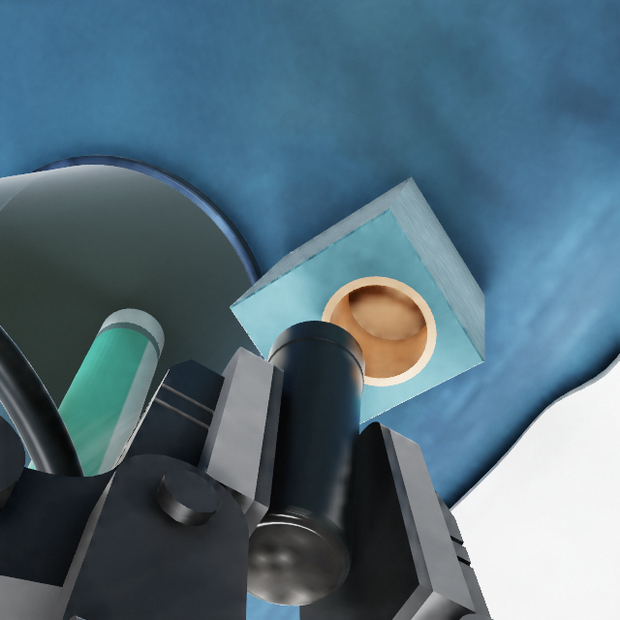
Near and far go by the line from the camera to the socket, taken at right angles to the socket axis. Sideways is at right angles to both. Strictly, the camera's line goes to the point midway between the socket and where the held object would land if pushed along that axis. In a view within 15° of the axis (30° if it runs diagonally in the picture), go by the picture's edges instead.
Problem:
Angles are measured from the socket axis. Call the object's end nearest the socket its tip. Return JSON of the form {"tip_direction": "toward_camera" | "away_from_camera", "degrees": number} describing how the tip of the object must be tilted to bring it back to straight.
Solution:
{"tip_direction": "away_from_camera", "degrees": 5}
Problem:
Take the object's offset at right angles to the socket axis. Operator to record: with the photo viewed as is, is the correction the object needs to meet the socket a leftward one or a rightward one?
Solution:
Rightward
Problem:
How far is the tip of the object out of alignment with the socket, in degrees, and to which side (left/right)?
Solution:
10 degrees, left
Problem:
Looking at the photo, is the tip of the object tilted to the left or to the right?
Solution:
To the left.
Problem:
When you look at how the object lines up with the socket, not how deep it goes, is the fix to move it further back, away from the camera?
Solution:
No
